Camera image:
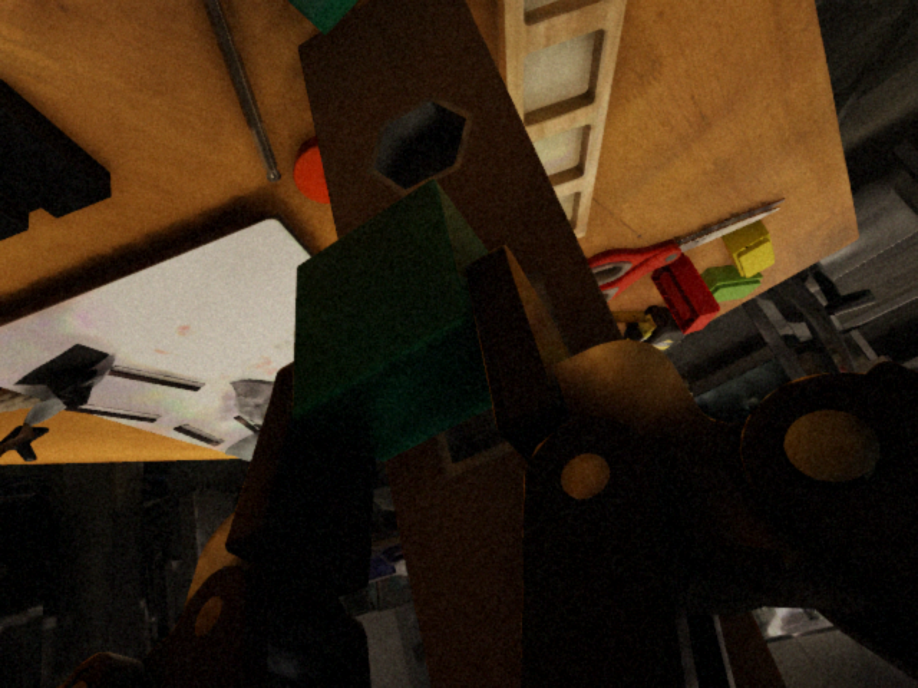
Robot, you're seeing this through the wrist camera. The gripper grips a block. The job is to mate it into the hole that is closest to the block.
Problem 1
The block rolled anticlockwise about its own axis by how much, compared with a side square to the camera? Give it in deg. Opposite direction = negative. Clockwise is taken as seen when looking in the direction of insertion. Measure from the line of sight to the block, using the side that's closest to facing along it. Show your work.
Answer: Across its leading end, its midline runs from (376, 386) to (512, 319)
Square to the camera, that would run from (388, 416) to (492, 293)
So it's rolled about 31° clockwise
Final answer: -31

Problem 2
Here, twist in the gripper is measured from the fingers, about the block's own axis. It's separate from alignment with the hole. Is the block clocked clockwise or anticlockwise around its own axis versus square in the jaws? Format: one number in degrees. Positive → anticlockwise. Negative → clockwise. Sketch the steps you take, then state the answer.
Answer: Across its leading end, its midline runs from (376, 386) to (512, 319)
Square in the fingers, that would run from (376, 387) to (512, 318)
So it's rolled about 1° clockwise
Final answer: -1

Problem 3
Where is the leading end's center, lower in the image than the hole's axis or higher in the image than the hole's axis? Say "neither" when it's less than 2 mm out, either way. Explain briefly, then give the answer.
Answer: Leading end at (441, 354), hole at (493, 371)
Gap along the axis ≈ 25.7 mm
Pushed straight in, it lands at (482, 386)
Its miss has a component of 14.4 px toward the bottom of the picture
Scale that way ≈ 3.99 px/mm
Offset = 14.4 / 3.99 = 3.6 mm
Final answer: Lower

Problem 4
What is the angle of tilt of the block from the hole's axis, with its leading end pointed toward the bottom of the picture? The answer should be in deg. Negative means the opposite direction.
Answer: 10

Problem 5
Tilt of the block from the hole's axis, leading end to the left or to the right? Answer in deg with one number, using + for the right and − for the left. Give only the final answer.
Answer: 9

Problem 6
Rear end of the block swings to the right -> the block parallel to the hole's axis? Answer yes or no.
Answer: Yes

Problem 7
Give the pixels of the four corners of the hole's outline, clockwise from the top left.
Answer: (417, 334), (532, 284), (584, 414), (452, 463)

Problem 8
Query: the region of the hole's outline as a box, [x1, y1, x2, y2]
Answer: [417, 284, 584, 463]

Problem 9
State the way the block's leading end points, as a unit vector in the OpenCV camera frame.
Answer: [0.49, 0.45, 0.75]

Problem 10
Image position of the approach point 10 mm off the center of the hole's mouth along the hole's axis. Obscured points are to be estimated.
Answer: (480, 359)

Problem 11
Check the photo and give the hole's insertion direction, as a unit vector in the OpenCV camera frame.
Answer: [0.36, 0.32, 0.88]
